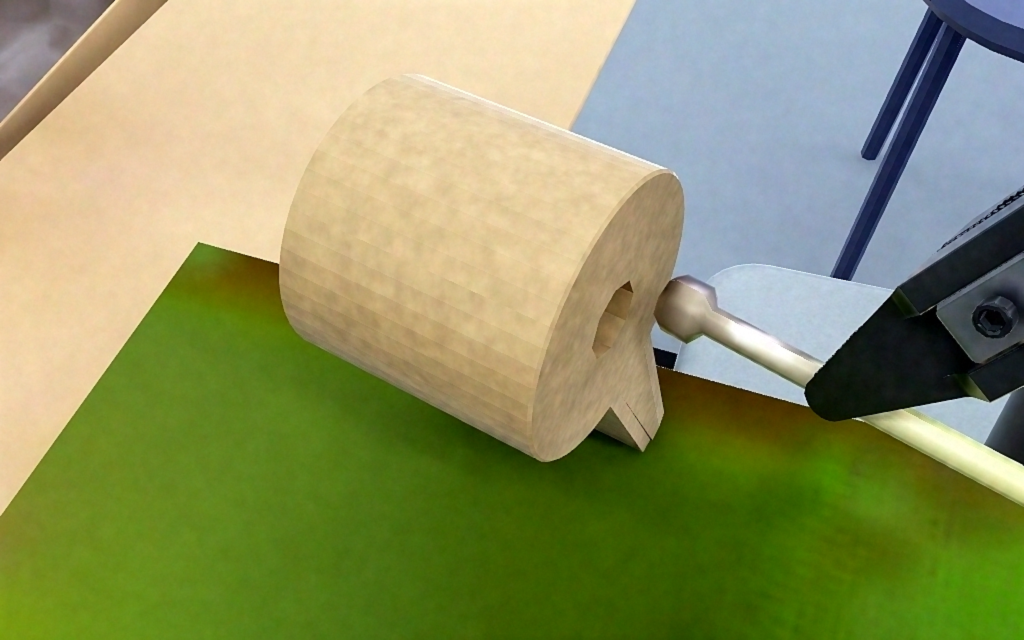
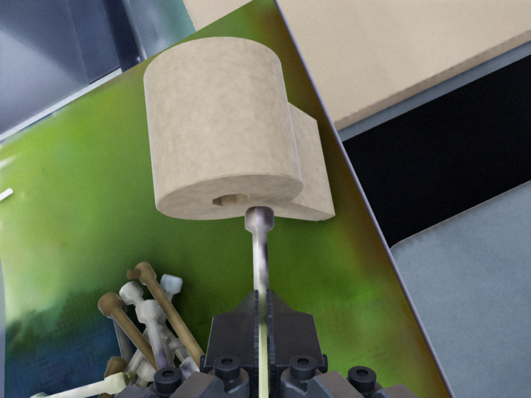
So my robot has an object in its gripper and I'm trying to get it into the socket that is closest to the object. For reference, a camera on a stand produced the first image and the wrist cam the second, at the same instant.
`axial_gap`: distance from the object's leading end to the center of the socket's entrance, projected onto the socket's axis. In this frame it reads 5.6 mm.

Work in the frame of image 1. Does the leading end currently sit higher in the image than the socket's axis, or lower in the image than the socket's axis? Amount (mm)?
higher, 7.4 mm
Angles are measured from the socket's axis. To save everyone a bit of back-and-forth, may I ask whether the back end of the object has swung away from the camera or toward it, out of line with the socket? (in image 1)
Toward
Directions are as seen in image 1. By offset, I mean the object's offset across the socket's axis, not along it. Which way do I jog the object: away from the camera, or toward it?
toward
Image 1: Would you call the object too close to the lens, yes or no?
No
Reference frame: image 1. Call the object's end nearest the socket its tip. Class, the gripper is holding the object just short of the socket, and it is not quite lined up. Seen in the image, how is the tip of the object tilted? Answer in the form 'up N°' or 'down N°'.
up 4°
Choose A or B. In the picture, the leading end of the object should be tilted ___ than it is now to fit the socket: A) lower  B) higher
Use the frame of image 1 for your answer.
A
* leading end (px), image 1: [667, 298]
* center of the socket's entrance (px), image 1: [613, 320]
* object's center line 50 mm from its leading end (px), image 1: [930, 436]
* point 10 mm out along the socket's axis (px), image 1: [663, 342]
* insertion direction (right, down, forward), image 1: [-0.84, -0.39, 0.37]
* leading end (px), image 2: [259, 209]
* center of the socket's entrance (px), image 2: [230, 199]
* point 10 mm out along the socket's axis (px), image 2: [234, 225]
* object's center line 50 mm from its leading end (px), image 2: [263, 349]
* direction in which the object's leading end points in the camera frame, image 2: [-0.03, -0.96, 0.27]
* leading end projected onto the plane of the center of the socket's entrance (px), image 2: [256, 194]
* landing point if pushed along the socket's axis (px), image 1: [639, 286]
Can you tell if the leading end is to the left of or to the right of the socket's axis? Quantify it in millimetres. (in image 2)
right, 9.9 mm
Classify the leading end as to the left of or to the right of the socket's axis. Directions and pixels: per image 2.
right
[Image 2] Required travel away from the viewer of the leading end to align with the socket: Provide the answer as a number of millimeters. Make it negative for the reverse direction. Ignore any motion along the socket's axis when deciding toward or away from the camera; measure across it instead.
1.9
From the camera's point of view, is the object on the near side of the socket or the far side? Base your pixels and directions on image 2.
The near side.
